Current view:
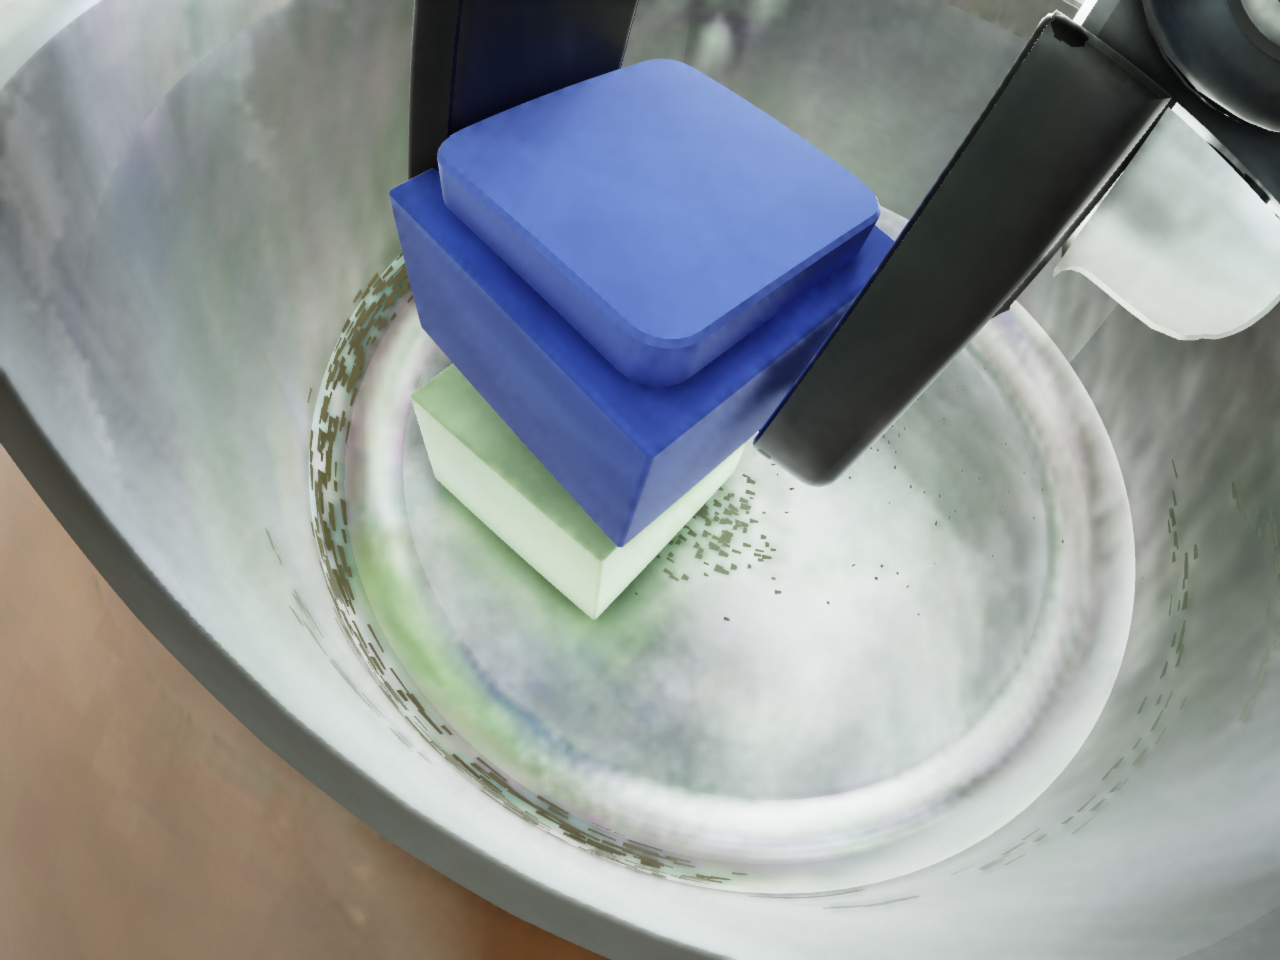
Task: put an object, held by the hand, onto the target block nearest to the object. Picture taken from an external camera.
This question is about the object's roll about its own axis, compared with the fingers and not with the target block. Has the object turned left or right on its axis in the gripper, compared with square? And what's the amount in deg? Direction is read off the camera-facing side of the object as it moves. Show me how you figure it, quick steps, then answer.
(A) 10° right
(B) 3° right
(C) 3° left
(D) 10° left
Across its leading end, its midline runs from (537, 256) to (739, 448)
Square in the fingers, that would run from (520, 267) to (755, 431)
So it's rolled about 10° left
Final answer: D

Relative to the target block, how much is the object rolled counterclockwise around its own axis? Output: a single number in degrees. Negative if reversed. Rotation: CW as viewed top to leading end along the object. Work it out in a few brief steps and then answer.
Across its leading end, its midline runs from (537, 256) to (739, 448)
Matched to the target block, that would run from (526, 263) to (749, 438)
So it's rolled about 6° clockwise
Final answer: -6

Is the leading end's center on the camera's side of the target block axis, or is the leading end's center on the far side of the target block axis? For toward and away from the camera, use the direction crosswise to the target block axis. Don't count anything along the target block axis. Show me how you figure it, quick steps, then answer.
Leading end at (630, 342), target block at (592, 389)
Gap along the axis ≈ 11.0 mm
Pushed straight on, it lands at (620, 408)
Its miss has a component of 15.8 px towards the camera
Scale that way ≈ 6.46 px/mm
Offset = 15.8 / 6.46 = 2.4 mm
Final answer: Camera's side

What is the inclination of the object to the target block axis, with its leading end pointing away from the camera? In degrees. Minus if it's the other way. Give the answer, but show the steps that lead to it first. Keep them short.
Leading end at (630, 342)
20 mm back along its center line: (659, 197)
If it were straight, that would be at (656, 175)
The difference has a component of 18.8 px towards the camera
At about 6.06 px/mm, that's 18.8 / 6.06 = 3.1 mm
Its top leans asin(3.1 / 20) = 9° that way, so its leading end points away from the camera
Final answer: 9

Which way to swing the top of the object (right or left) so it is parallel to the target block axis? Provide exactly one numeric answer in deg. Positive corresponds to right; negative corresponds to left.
-1

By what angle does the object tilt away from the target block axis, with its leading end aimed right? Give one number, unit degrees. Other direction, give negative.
-1

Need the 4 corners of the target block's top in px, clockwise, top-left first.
(406, 391), (587, 271), (771, 392), (601, 562)

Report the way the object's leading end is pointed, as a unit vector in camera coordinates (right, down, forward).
[-0.12, 0.39, 0.91]

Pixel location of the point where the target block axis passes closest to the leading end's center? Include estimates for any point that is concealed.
(598, 322)
